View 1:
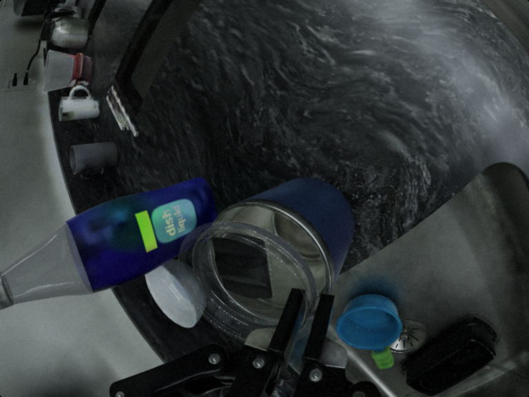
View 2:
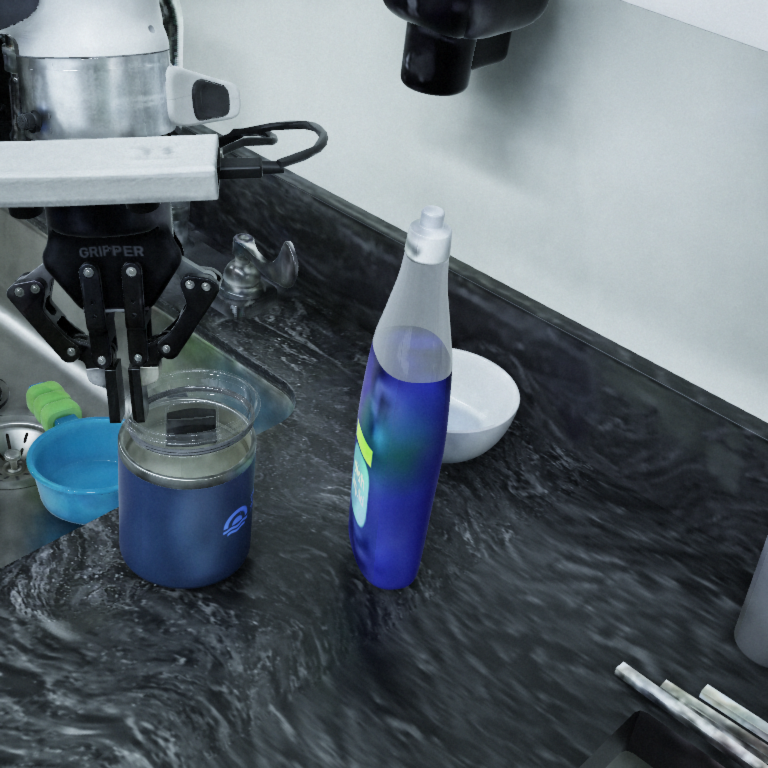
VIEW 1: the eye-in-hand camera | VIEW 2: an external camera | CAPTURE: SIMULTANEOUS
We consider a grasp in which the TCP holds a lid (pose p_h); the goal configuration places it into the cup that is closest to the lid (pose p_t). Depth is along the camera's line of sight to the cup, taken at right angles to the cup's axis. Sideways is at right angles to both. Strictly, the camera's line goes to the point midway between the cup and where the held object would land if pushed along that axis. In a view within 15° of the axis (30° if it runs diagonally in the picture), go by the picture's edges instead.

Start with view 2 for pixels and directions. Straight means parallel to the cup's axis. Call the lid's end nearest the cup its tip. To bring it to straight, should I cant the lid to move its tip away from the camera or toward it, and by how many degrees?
Tip away from the camera, 5°
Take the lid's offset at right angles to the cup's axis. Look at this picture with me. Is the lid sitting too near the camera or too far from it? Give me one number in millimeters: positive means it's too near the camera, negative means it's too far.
-3.0 mm
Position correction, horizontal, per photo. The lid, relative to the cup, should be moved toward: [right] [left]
Left
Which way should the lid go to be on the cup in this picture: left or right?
left
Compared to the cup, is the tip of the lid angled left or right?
Right.
